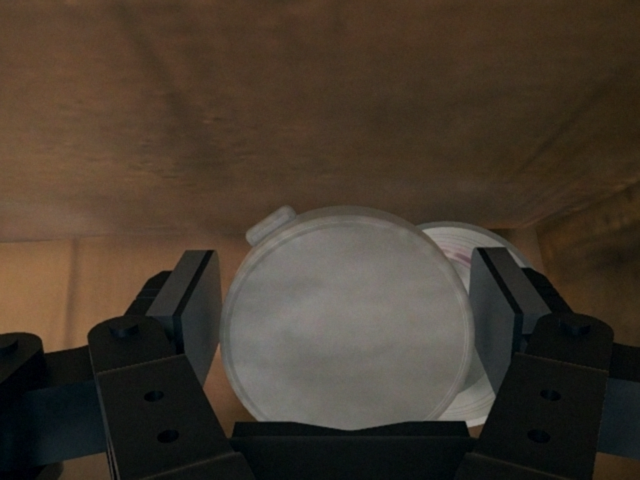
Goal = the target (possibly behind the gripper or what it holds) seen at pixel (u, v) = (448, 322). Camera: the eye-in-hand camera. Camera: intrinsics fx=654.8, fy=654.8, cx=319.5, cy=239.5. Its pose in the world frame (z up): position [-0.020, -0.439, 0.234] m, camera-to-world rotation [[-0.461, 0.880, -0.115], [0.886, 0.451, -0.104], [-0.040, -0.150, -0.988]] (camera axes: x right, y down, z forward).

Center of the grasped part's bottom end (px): [345, 322]
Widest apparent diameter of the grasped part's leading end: 239 px
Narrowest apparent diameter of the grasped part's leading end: 224 px
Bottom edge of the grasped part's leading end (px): [345, 429]
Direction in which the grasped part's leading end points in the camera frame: [0.02, -0.24, 0.97]
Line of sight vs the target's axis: 9 deg
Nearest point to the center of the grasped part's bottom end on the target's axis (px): [457, 321]
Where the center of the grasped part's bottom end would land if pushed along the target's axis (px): [345, 323]
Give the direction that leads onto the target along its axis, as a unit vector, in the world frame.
[0.00, 0.00, -1.00]
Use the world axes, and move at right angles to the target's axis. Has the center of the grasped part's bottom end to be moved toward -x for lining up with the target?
Yes
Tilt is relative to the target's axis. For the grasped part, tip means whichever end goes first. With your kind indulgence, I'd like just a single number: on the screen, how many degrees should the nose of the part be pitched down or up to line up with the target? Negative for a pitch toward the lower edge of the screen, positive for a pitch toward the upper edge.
-23°
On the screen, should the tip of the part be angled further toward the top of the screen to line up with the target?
No
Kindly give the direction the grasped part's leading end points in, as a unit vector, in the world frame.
[-0.33, -0.20, -0.92]
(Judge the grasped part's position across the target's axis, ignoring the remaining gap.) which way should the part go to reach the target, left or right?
right
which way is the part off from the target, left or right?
left
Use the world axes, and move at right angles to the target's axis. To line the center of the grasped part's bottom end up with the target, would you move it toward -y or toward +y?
+y
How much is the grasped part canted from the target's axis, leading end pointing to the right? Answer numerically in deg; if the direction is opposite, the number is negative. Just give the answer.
-1
